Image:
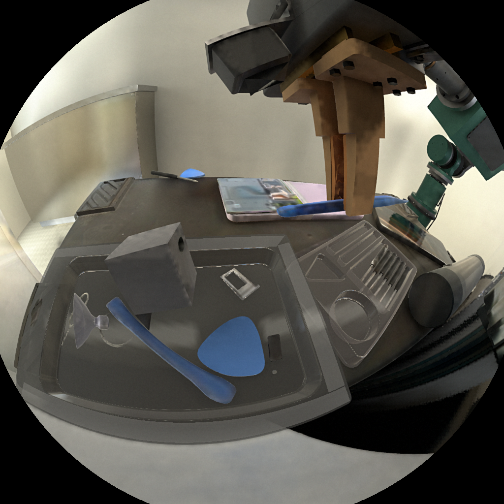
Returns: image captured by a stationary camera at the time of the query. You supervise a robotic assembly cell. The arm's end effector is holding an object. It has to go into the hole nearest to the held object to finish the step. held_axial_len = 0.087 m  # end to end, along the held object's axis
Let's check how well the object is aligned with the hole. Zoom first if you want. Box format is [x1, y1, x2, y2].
[160, 100, 390, 330]
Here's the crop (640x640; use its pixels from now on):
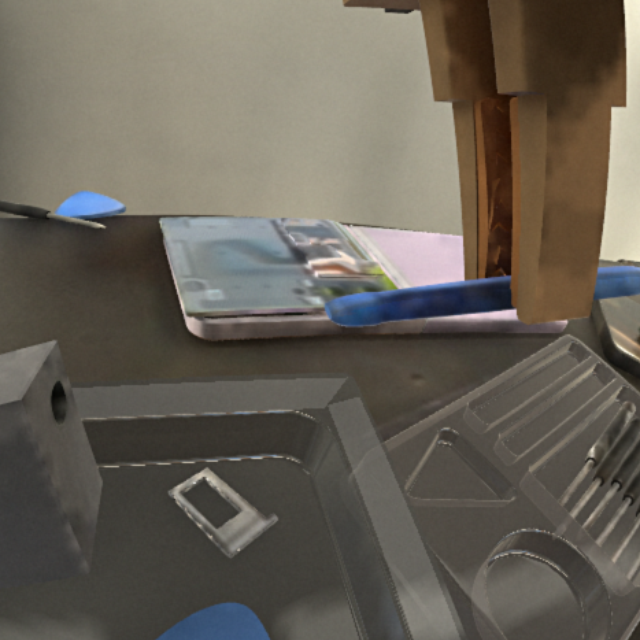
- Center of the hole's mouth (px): (59, 402)
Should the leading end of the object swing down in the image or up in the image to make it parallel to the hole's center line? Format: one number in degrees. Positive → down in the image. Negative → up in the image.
+1.4
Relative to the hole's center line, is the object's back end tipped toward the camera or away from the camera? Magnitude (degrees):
Toward, 0.6 degrees
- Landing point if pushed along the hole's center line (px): (53, 372)
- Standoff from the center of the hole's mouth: 42.6 mm
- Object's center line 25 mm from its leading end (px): (465, 295)
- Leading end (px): (324, 314)
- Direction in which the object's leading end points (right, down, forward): [-0.98, 0.19, -0.08]
